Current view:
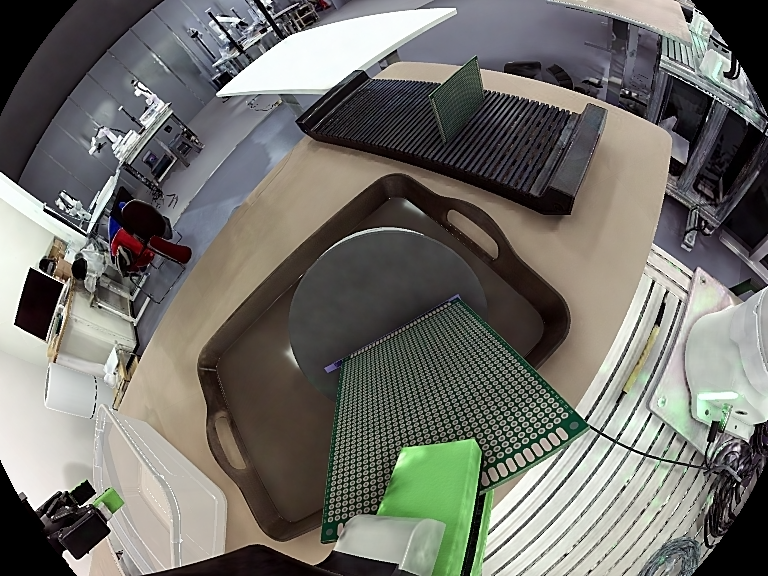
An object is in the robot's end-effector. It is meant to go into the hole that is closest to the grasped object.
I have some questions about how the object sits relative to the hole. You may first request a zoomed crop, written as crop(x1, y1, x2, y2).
crop(280, 230, 520, 470)
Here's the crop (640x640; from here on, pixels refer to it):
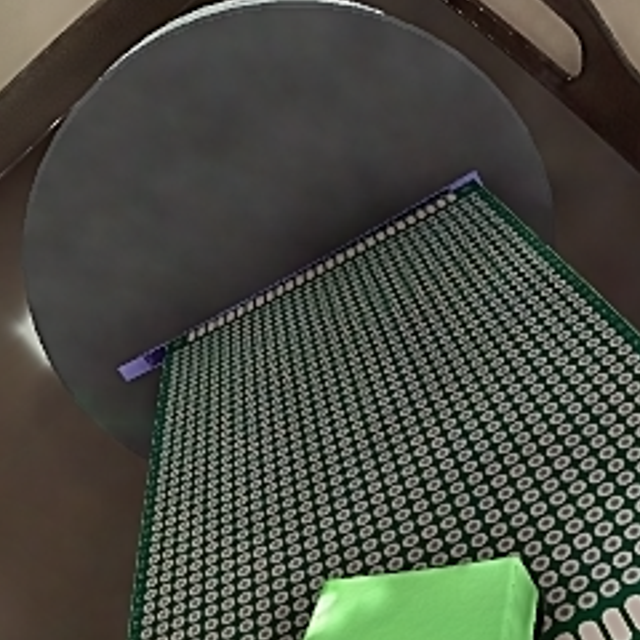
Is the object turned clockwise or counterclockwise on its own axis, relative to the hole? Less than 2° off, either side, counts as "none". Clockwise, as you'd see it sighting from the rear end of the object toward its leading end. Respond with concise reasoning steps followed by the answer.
Across its leading end, its midline runs from (169, 345) to (474, 181)
Matched to the hole, that would run from (171, 348) to (473, 177)
So it's rolled about 1° clockwise
So: none
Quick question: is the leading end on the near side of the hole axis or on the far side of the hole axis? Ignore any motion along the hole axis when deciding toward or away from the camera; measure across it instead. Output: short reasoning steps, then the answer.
Leading end at (320, 266), hole at (295, 282)
Gap along the axis ≈ 1.6 mm
Pushed straight in, it lands at (319, 263)
Its miss has a component of 13.2 px to the near side
Scale that way ≈ 3.98 px/mm
Offset = 13.2 / 3.98 = 3.3 mm
So: near side
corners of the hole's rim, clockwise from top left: (142, 356), (448, 187), (455, 200), (151, 367)
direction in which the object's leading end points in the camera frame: [-0.06, -0.24, 0.97]
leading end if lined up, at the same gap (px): (296, 285)
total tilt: 1°
